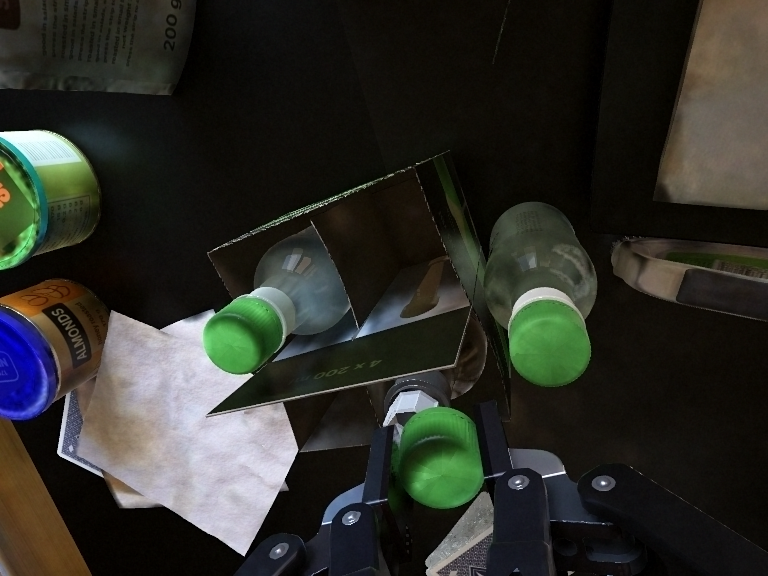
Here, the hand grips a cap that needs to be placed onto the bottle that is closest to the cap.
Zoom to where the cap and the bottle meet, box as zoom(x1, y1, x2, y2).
zoom(380, 270, 620, 510)
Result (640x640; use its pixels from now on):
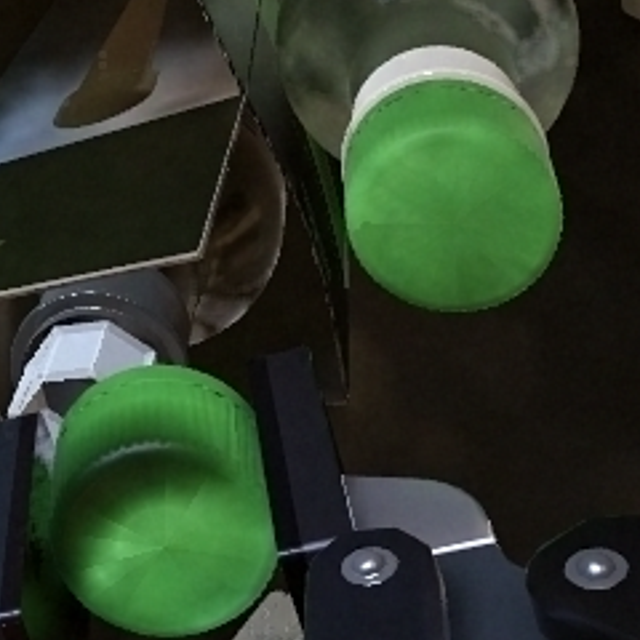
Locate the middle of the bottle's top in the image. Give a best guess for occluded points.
x=80, y=432
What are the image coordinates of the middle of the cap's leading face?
x=161, y=459
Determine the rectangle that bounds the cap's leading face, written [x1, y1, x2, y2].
[55, 364, 268, 549]
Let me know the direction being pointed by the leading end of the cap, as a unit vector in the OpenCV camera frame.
[0.08, -0.29, 0.95]
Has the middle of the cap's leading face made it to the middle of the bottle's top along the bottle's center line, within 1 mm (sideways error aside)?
no
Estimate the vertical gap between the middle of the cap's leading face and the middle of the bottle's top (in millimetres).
17.5
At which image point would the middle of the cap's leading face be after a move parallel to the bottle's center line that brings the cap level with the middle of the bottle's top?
x=177, y=382
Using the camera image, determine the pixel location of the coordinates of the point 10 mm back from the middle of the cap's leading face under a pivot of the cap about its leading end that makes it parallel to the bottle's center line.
x=150, y=509
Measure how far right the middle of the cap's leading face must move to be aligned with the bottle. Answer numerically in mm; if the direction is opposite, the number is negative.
-10.7
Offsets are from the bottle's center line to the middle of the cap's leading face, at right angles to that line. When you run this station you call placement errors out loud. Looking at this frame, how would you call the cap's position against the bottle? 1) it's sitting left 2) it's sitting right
2
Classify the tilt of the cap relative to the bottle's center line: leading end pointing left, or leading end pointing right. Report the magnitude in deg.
8° left
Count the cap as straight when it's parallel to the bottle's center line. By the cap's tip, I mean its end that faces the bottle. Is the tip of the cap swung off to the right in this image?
No.
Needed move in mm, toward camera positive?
-11.8 mm
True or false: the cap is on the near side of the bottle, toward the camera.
True
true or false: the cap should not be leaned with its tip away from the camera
true
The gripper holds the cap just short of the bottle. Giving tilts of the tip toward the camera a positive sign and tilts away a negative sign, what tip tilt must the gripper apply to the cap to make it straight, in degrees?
+3°
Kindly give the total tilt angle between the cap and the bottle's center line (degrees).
8
